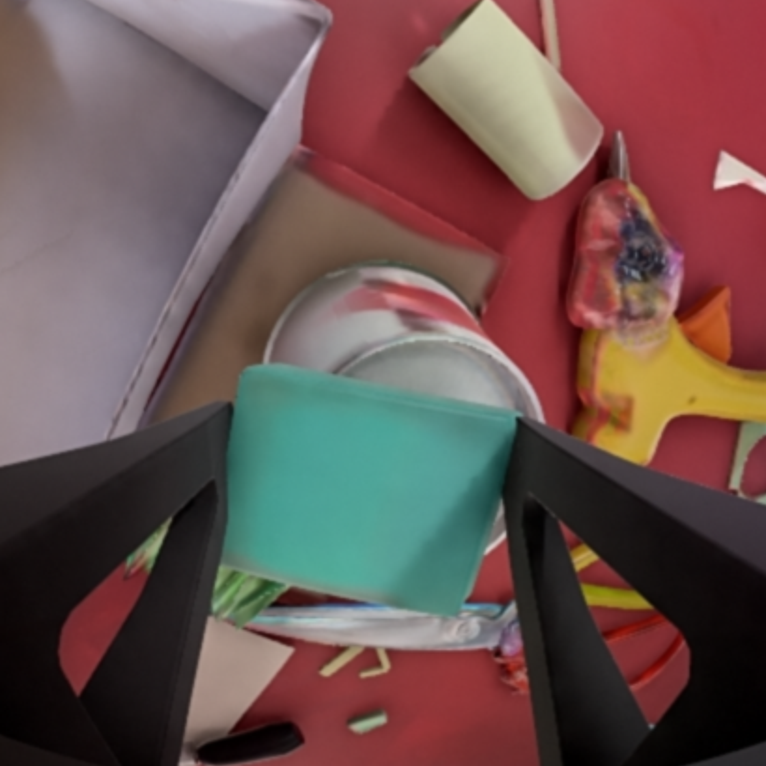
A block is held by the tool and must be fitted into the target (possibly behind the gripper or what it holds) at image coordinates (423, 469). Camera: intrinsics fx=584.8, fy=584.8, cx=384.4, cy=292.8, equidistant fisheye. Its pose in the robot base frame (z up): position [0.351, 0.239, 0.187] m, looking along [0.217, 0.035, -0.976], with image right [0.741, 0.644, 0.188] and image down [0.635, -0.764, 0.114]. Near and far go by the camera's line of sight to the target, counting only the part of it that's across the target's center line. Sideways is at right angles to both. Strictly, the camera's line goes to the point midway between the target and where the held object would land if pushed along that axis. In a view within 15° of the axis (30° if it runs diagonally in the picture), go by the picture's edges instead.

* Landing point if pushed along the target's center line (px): (368,476)
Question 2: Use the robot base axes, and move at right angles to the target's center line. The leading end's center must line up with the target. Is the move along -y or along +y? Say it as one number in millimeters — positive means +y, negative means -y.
7.5
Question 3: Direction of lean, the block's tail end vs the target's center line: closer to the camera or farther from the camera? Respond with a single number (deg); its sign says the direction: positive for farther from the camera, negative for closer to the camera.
-4.7
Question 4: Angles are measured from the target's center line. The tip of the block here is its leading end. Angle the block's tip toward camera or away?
toward
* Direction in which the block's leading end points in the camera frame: [-0.03, -0.10, 0.99]
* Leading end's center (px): (374,491)
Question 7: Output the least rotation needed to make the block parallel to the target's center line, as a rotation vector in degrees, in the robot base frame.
[-6, 8, 0]
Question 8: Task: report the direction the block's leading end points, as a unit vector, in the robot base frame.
[0.13, 0.10, -0.99]
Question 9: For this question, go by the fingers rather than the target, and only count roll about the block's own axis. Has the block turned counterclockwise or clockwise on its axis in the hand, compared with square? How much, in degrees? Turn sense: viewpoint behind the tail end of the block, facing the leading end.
Clockwise, 8.7 degrees
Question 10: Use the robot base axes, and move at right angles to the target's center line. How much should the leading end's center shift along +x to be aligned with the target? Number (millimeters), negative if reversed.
7.9
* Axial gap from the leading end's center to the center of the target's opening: 6.8 mm
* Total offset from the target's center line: 10.9 mm
